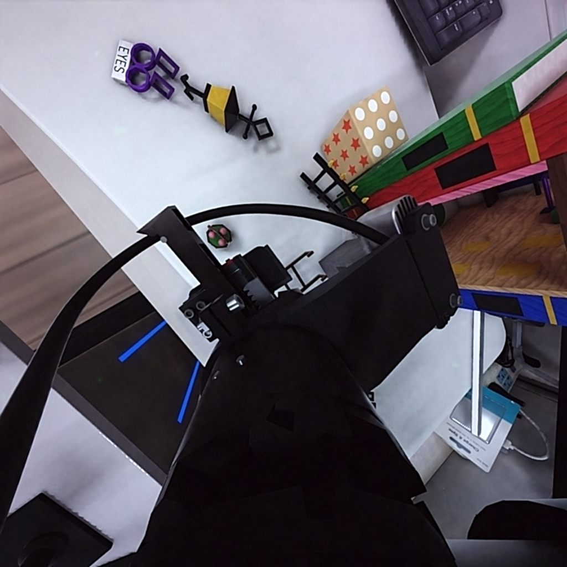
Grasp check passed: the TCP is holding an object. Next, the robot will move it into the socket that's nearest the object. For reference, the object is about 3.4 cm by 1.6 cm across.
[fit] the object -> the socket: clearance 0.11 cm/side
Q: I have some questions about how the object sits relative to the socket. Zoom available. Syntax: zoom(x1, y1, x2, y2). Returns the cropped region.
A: zoom(260, 190, 390, 320)
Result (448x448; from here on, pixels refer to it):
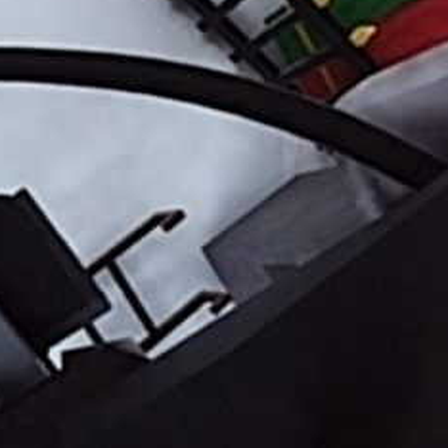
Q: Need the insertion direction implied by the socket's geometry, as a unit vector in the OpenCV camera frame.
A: [0.78, -0.59, 0.19]
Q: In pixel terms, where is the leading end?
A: (194, 255)
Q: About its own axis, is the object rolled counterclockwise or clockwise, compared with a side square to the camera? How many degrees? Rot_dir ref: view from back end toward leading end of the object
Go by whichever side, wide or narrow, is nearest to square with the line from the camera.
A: Clockwise, 21°
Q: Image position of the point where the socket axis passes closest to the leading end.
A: (260, 346)
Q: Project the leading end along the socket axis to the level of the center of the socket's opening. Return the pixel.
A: (240, 220)
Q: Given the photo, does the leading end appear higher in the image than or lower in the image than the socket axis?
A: Higher
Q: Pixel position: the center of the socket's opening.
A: (304, 310)
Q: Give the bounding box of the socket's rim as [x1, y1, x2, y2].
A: [261, 263, 349, 357]
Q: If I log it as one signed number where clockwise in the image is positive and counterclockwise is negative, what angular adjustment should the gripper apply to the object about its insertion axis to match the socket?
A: -5°
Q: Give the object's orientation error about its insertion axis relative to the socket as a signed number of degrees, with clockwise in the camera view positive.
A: 5°
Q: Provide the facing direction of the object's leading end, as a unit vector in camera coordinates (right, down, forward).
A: [0.75, -0.61, 0.26]
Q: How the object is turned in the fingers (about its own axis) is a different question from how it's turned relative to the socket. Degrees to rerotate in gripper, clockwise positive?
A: -5°
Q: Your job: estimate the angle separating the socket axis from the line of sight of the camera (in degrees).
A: 63°
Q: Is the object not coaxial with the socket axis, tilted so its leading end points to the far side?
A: Yes
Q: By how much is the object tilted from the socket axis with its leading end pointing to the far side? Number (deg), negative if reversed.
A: 4
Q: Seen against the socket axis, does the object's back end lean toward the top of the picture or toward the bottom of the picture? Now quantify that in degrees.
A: Down, 2°
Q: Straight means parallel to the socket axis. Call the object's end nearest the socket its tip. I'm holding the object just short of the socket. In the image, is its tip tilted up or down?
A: Up
